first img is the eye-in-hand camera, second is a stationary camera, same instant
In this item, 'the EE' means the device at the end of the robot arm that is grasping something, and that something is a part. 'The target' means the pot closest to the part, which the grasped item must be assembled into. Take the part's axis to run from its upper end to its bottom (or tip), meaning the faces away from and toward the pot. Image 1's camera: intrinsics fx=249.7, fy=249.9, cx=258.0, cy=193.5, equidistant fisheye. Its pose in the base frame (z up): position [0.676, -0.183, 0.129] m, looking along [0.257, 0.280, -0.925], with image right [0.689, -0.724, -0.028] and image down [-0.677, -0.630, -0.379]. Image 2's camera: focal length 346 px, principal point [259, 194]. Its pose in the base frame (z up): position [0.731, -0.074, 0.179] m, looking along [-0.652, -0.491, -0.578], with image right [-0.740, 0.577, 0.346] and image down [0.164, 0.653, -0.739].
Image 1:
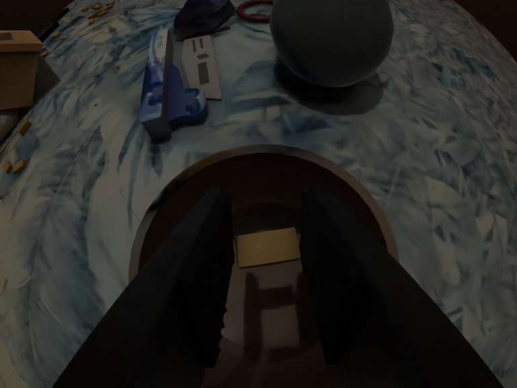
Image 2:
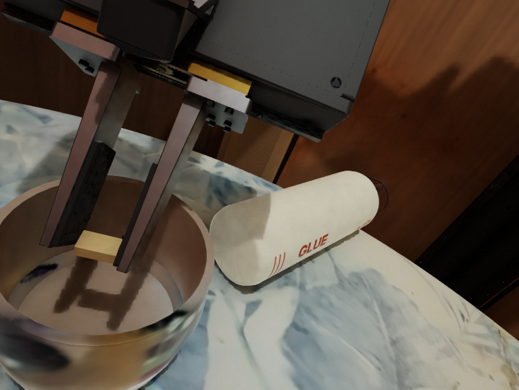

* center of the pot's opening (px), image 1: [264, 272]
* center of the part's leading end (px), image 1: [267, 250]
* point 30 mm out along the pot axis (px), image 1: [263, 262]
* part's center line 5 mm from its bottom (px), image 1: [267, 247]
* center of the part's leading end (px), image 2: [101, 251]
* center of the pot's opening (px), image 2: [111, 242]
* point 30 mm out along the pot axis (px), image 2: [118, 194]
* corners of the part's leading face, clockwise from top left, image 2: [83, 238], [127, 248], [120, 265], [73, 255]
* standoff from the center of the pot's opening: 1 mm
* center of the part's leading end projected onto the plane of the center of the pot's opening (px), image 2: [101, 252]
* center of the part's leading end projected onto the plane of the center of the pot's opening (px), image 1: [267, 250]
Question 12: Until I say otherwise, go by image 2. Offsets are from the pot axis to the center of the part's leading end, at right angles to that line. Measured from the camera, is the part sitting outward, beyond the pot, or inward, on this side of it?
Inward
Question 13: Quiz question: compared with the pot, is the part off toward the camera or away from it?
Toward it
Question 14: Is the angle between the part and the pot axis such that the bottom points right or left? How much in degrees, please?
right, 1°
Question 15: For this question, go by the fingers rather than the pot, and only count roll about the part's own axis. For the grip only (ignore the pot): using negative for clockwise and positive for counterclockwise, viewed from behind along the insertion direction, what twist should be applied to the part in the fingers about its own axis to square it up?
-8°
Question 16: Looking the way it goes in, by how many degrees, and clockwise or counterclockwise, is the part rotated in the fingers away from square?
It's rotated 8° counterclockwise away from square.
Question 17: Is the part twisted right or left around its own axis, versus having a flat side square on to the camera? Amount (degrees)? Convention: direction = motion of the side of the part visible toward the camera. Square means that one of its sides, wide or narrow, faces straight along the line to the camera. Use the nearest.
left, 15°
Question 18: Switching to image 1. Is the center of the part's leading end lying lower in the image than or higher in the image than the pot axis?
higher
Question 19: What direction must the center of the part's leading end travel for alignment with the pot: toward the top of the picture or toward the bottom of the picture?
down
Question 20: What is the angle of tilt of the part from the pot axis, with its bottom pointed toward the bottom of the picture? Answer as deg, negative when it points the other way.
0
